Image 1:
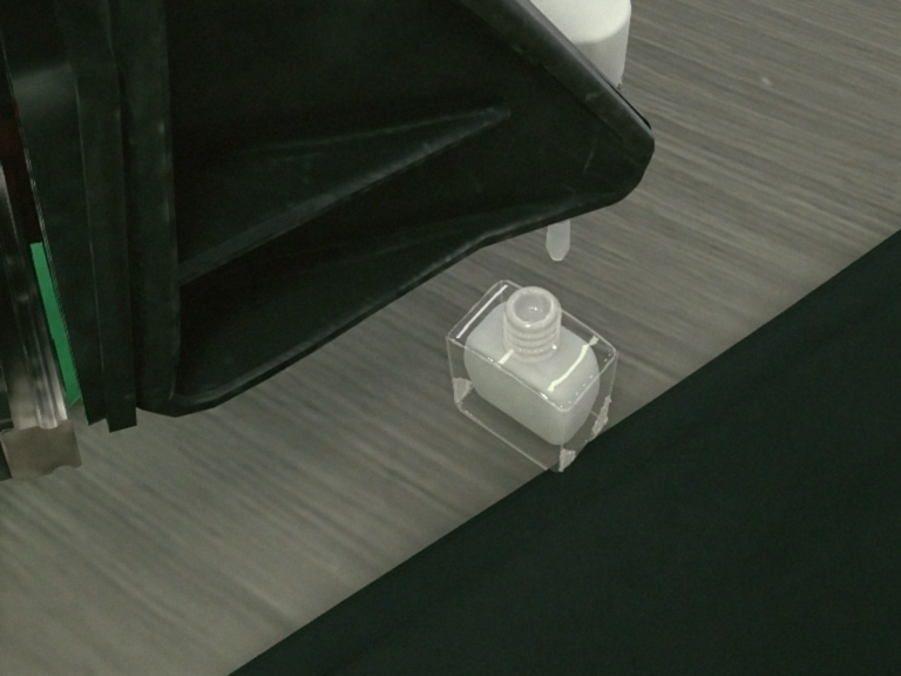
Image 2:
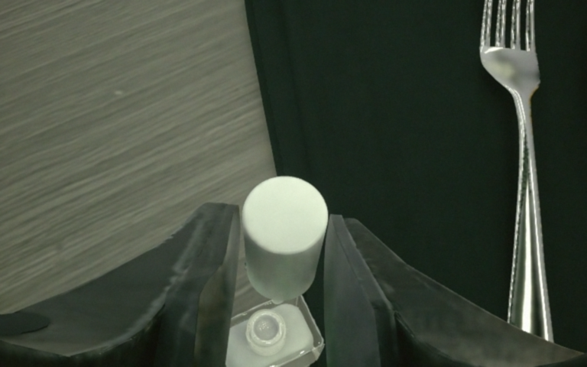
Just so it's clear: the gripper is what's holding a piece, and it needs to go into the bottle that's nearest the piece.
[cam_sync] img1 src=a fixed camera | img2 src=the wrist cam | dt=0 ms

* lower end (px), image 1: (557, 256)
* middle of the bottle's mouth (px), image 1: (532, 306)
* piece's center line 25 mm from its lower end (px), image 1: (563, 163)
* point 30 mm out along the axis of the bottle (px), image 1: (534, 207)
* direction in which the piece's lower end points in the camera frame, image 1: [0.04, 0.55, 0.84]
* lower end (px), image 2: (278, 300)
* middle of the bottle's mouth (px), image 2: (266, 327)
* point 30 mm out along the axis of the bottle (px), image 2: (264, 299)
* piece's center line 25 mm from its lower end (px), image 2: (281, 270)
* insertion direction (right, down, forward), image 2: [-0.03, 0.44, 0.90]
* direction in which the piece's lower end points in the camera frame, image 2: [-0.04, 0.45, 0.89]
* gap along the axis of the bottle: 18.3 mm
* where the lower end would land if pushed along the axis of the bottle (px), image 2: (278, 316)
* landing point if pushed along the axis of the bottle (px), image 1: (554, 313)
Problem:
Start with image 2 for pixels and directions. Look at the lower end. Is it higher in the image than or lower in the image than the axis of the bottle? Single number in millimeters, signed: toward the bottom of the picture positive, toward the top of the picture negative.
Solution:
-3.1
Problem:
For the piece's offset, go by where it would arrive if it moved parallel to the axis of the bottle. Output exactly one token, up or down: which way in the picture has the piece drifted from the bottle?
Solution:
up
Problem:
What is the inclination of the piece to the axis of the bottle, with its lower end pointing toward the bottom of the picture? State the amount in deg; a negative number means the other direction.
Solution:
0
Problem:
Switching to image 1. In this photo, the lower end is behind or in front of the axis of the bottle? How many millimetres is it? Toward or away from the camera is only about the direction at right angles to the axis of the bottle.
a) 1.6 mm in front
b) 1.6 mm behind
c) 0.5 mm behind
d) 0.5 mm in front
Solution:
a
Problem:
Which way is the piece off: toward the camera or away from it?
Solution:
Toward the camera, 1.6 mm.
